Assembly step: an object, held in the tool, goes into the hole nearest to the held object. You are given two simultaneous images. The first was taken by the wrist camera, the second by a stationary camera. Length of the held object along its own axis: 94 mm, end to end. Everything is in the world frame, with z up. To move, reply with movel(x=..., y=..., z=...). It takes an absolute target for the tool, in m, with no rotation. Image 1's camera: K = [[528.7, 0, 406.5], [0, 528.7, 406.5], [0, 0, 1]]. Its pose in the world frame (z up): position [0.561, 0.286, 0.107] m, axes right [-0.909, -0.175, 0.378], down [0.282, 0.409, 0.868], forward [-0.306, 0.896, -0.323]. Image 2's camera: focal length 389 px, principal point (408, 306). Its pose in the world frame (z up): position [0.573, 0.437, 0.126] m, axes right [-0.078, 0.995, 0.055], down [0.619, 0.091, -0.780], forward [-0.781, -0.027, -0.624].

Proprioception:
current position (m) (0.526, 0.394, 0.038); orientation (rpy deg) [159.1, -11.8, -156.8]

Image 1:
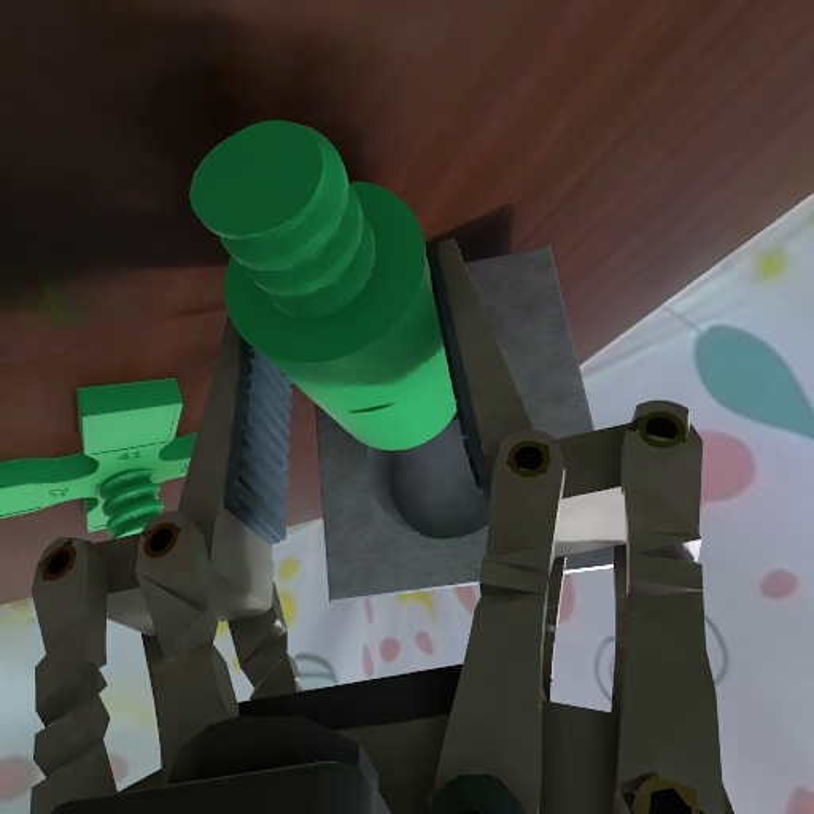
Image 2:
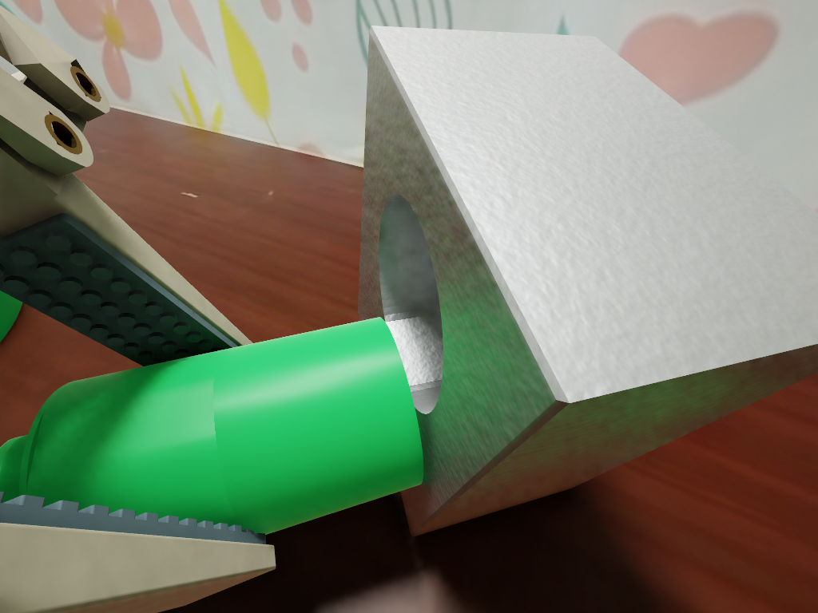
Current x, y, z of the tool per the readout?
(0.526, 0.394, 0.038)
